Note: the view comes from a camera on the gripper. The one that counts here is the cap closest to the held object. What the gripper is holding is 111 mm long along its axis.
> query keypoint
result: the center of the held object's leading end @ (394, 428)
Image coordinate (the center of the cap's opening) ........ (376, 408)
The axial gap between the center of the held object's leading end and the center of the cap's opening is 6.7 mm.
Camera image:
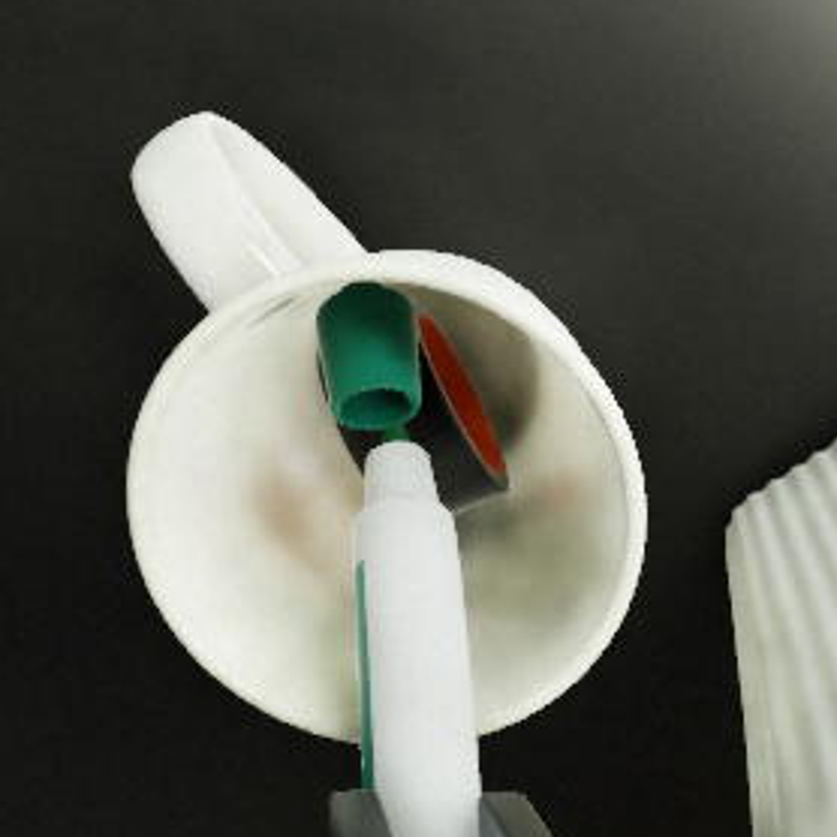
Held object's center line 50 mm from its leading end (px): (414, 673)
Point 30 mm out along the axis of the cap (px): (386, 552)
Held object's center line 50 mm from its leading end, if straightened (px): (414, 689)
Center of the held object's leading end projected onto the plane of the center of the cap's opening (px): (392, 398)
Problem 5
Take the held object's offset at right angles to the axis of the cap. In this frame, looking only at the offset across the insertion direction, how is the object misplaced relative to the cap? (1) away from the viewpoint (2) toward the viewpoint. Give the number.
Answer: 2
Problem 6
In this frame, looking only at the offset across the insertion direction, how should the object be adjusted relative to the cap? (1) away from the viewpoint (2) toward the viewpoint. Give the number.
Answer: 1
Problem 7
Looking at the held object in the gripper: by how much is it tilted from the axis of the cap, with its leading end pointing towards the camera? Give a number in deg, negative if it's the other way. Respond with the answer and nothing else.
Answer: -7.2
